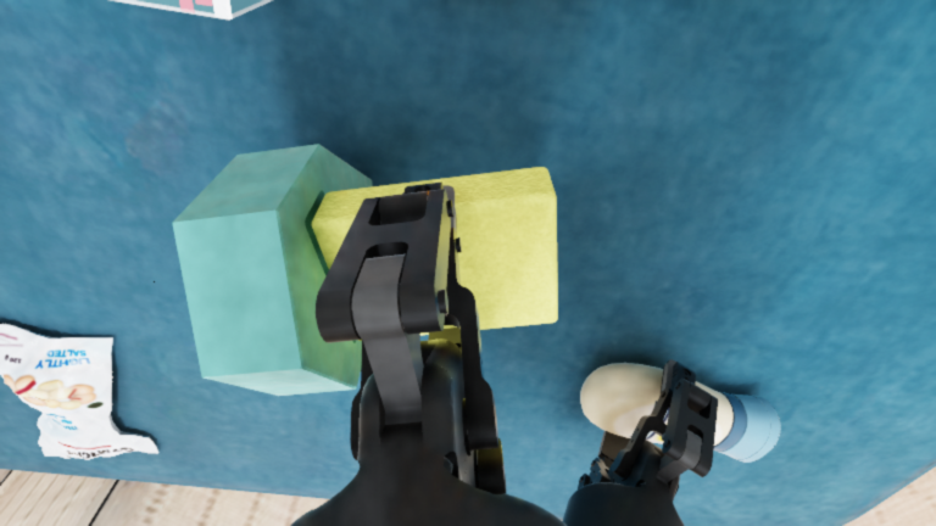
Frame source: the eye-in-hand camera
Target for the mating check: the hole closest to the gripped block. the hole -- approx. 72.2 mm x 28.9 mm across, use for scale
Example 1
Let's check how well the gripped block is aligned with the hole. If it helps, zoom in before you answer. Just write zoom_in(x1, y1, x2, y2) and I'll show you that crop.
zoom_in(160, 0, 620, 460)
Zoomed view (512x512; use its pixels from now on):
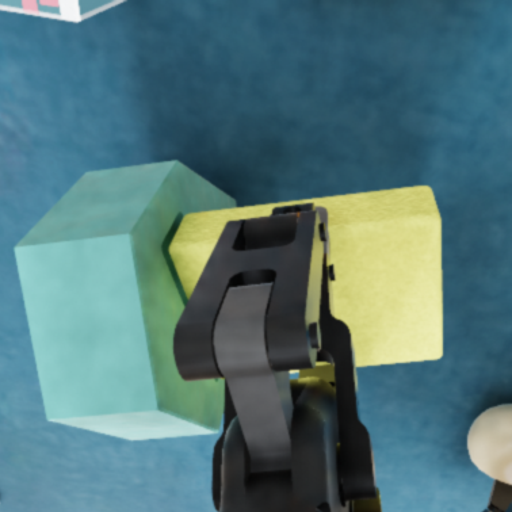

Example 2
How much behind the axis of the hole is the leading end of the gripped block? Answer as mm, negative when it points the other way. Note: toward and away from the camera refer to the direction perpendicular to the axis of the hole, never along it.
-2.3

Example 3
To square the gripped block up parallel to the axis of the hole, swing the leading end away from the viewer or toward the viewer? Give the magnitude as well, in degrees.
1° away

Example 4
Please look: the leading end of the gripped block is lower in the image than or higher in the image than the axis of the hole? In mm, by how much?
0.3 mm lower
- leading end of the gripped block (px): (201, 301)
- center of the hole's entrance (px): (199, 300)
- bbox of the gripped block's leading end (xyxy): [165, 213, 228, 381]
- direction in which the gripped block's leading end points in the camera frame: [-0.99, 0.10, 0.07]
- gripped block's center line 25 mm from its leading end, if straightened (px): (260, 295)
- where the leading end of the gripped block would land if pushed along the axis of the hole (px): (197, 301)
